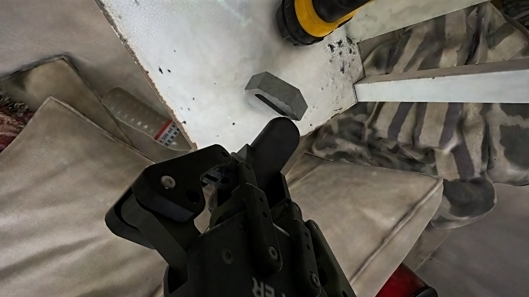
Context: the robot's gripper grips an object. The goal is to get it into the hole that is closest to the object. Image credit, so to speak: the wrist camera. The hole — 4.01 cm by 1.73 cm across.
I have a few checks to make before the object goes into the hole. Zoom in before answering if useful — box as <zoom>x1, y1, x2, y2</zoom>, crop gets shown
<zoom>220, 80, 360, 220</zoom>
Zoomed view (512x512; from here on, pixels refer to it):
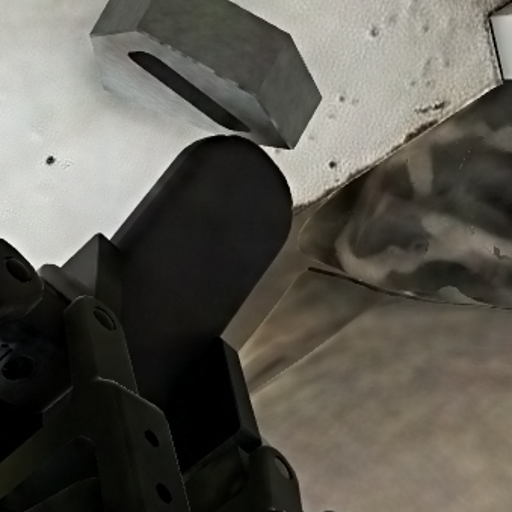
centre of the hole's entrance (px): [190, 93]
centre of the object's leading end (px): [263, 159]
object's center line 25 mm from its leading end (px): [211, 228]
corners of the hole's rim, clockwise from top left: [121, 52], [148, 50], [257, 133], [225, 129]
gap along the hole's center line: 6.2 mm
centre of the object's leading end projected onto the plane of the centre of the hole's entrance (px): [274, 139]

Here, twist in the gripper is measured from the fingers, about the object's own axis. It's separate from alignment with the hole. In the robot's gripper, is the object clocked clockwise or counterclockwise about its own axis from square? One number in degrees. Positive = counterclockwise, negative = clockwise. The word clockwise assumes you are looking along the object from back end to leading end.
-3

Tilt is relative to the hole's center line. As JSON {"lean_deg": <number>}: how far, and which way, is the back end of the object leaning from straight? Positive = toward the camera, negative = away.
{"lean_deg": 14}

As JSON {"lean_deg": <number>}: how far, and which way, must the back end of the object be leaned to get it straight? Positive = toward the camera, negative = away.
{"lean_deg": -14}

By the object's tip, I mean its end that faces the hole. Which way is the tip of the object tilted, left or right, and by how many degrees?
Right, 8 degrees

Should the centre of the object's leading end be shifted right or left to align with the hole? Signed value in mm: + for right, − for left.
-26.5

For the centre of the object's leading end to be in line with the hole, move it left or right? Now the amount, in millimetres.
26.5 mm left

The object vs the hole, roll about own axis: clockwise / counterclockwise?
counterclockwise

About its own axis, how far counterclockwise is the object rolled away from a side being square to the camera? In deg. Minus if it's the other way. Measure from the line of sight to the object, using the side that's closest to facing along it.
-26
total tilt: 16°
